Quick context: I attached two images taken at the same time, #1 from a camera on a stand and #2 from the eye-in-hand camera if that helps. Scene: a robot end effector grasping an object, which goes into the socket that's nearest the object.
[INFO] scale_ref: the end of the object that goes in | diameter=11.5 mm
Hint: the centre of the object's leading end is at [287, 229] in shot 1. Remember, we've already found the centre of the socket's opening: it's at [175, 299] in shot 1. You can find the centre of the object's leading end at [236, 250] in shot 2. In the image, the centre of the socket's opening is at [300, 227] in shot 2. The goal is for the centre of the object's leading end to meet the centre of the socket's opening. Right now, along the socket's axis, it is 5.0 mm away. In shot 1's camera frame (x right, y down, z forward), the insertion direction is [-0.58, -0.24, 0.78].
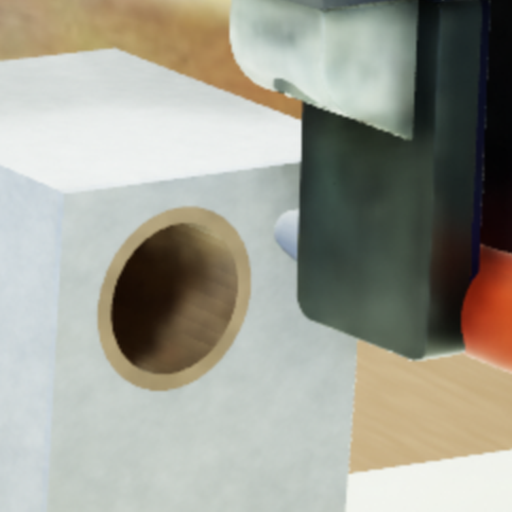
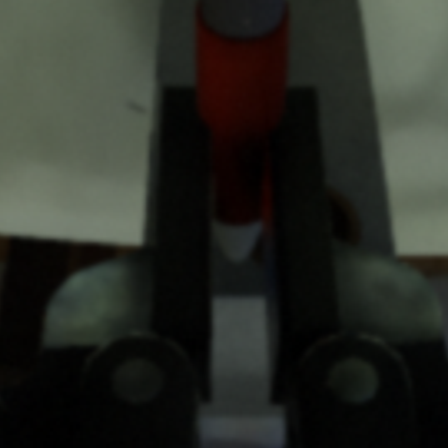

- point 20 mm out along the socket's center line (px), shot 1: [287, 349]
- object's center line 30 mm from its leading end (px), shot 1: [464, 291]
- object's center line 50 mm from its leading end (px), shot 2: [241, 35]
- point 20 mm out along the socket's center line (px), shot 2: [308, 154]
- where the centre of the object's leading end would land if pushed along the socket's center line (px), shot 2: [236, 267]
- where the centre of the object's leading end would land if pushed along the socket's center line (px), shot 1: [259, 217]

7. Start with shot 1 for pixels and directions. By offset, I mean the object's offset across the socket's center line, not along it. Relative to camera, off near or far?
Far

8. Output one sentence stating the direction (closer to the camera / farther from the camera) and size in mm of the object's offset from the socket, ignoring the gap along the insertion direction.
The object is 6.4 mm farther from the camera.

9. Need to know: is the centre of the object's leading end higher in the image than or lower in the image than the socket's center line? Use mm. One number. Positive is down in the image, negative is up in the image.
-11.7

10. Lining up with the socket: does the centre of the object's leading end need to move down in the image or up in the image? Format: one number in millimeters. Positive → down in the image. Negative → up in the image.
11.7

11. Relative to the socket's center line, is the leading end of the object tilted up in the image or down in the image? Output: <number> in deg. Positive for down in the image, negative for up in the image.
2.1
